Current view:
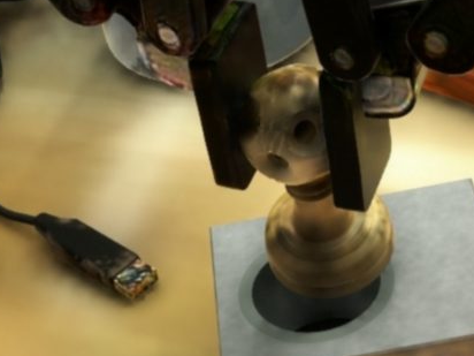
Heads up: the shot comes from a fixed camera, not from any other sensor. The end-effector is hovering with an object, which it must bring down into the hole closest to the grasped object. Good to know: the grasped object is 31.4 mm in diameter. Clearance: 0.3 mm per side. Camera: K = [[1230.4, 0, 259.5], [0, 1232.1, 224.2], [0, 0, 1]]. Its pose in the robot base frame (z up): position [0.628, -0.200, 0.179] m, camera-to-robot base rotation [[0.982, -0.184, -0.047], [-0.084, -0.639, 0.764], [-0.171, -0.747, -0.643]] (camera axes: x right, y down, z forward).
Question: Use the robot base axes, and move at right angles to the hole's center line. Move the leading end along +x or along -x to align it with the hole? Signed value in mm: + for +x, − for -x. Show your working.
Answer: Move right ≈ -5.5 mm, along [1.00, 0.00, 0.00]
Move farther from the camera ≈ -3.8 mm, along [0.00, 1.00, 0.00]
x: -5.5 × 1.0 + -3.8 × 0.0 = -5.5 mm
=> -5.5
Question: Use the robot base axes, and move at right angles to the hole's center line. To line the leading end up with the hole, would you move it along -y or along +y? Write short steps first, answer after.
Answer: Move right ≈ -5.5 mm, along [1.00, 0.00, 0.00]
Move farther from the camera ≈ -3.8 mm, along [0.00, 1.00, 0.00]
y: -5.5 × 0.0 + -3.8 × 1.0 = -3.8 mm
=> -y
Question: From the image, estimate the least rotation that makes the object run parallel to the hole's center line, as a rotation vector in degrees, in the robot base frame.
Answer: [-12, 3, 0]
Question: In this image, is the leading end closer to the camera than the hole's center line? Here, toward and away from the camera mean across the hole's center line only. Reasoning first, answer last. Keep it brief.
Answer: Leading end at [331, 245], hole at [315, 284]
Gap along the axis ≈ 8.6 mm
Pushed straight in, it lands at [335, 270]
Its miss has a component of 10.6 px farther from the camera
Scale that way ≈ 2.76 px/mm
Offset = 10.6 / 2.76 = 3.8 mm
=> no
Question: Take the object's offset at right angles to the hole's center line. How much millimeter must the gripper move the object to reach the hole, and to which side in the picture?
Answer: 5.5 mm to the left
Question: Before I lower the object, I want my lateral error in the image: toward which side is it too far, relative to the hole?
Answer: The right.
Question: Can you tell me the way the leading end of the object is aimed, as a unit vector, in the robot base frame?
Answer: [0.06, 0.21, -0.98]
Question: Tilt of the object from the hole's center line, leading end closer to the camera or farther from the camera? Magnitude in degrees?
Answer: farther, 12°
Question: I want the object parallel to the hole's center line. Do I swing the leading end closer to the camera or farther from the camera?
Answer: closer
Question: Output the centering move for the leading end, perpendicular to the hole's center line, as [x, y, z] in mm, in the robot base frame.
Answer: [-5.5, -3.8, 0.0]
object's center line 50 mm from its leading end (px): [293, 110]
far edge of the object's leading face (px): [320, 195]
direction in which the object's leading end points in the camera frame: [0.20, 0.58, 0.79]
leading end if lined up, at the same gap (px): [310, 259]
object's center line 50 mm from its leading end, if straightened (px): [300, 76]
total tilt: 13°
